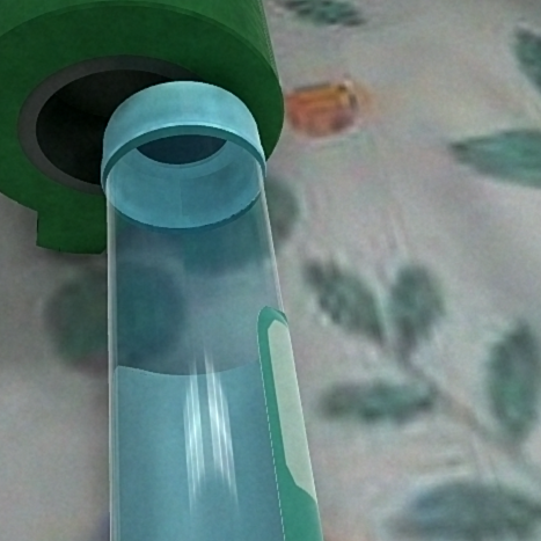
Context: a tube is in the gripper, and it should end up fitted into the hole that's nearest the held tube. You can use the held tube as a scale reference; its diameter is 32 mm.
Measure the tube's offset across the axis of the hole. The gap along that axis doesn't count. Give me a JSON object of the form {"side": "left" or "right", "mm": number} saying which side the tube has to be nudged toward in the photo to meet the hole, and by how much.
{"side": "left", "mm": 11.6}
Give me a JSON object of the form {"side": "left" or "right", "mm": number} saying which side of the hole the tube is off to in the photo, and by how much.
{"side": "right", "mm": 11.6}
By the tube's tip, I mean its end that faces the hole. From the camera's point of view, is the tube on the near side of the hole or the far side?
The near side.
